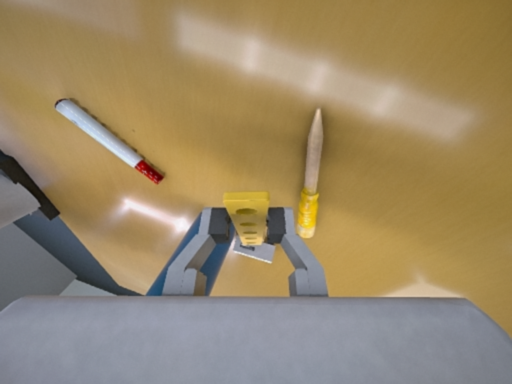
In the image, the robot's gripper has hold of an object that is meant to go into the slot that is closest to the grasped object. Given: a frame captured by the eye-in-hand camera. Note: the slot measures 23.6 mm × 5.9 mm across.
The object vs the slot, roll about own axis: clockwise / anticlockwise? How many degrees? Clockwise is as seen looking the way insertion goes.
16° anticlockwise
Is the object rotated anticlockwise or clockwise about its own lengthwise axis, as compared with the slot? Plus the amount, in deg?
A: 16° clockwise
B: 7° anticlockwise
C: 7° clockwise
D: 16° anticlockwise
D
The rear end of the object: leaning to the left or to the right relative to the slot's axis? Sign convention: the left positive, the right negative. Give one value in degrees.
-1
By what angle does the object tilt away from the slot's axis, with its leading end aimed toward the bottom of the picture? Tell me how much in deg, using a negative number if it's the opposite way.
-1
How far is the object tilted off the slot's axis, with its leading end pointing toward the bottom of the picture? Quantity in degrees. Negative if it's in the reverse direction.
-1
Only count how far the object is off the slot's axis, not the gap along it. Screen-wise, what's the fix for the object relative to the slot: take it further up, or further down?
Take it further up on the screen.
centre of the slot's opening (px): (247, 247)
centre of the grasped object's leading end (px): (252, 242)
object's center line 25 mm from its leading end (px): (251, 239)
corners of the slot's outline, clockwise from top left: (240, 243), (255, 247), (254, 251), (239, 246)
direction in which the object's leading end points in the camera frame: [-0.01, 0.40, 0.92]
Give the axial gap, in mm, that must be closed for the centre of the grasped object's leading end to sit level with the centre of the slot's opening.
Hard to tell when looking along the axis: probably 54 to 85 mm. A side view would settle it.
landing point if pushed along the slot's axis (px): (253, 249)
